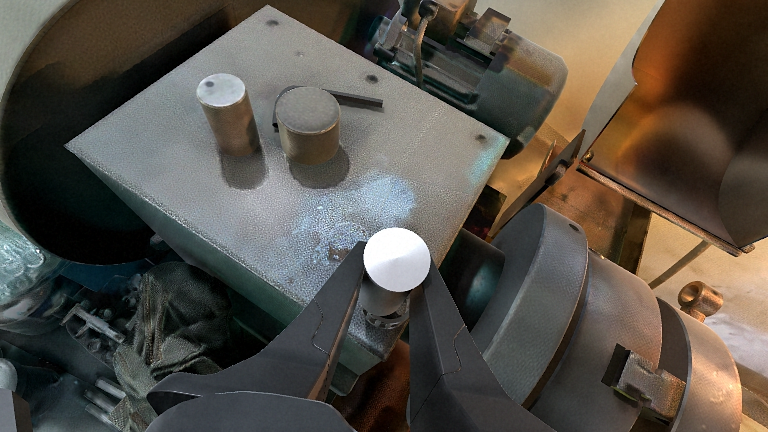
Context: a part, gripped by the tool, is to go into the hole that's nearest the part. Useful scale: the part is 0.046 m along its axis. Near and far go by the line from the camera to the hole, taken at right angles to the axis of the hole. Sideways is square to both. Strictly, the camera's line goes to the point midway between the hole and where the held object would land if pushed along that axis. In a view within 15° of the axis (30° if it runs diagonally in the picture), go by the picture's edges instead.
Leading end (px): [380, 292]
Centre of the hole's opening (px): [389, 296]
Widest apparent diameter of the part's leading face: 46 px
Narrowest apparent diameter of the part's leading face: 45 px
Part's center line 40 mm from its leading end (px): [394, 263]
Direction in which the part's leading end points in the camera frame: [-0.12, 0.44, 0.89]
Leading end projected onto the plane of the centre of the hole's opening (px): [378, 296]
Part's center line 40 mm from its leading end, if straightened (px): [396, 262]
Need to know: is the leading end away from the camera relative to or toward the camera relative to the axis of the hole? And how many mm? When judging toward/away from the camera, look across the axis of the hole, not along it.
Toward, 2.8 mm
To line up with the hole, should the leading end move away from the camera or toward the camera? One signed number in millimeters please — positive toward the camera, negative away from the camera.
-2.8
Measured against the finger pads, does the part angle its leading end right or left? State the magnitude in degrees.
0°
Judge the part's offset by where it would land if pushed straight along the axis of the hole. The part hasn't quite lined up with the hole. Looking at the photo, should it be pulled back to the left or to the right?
It should be pulled back to the right.
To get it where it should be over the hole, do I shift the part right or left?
right
